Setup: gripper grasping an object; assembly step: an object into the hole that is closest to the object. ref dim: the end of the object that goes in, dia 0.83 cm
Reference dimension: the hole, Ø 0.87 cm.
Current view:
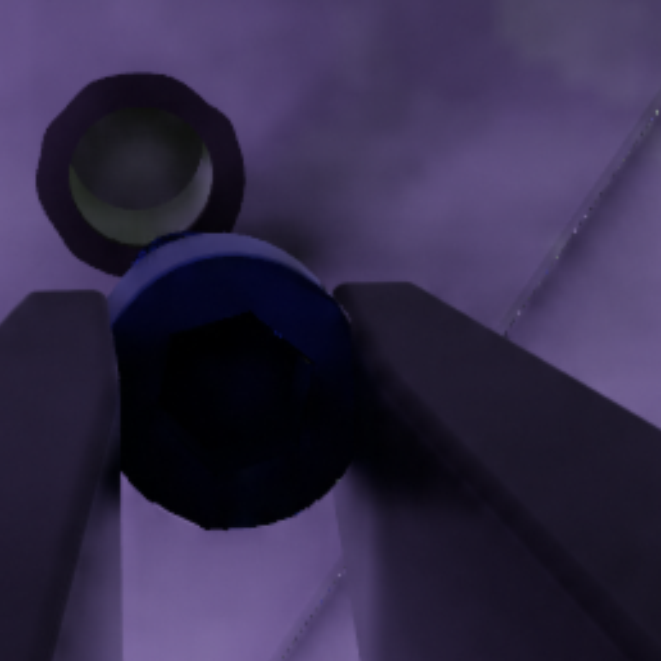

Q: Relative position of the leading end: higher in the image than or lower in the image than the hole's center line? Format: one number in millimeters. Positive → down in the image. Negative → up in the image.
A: 7
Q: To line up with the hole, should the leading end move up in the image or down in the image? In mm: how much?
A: up, 7 mm
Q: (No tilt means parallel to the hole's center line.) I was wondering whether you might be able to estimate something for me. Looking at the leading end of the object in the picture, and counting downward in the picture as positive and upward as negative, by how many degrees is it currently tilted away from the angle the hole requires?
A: +7°
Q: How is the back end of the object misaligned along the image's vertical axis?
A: Tilted up
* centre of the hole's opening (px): (141, 177)
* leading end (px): (188, 298)
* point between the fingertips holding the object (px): (196, 387)
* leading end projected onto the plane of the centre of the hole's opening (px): (186, 290)
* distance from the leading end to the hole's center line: 8 mm
